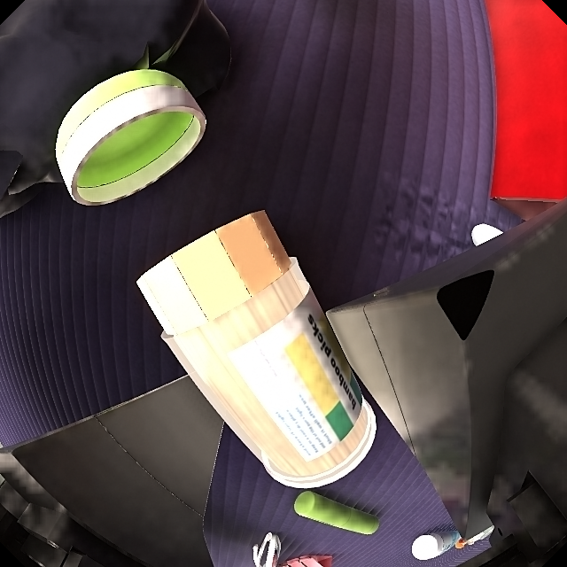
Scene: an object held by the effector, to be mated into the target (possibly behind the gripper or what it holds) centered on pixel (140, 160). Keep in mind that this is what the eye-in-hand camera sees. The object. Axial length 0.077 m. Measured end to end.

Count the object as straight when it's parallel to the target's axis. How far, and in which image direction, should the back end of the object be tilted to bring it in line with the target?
3° to the right
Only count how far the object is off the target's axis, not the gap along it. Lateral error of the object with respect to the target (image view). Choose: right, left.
Right
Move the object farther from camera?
Yes
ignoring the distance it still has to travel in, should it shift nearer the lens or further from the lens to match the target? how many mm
further from the lens, 1.7 mm
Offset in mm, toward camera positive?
1.7 mm
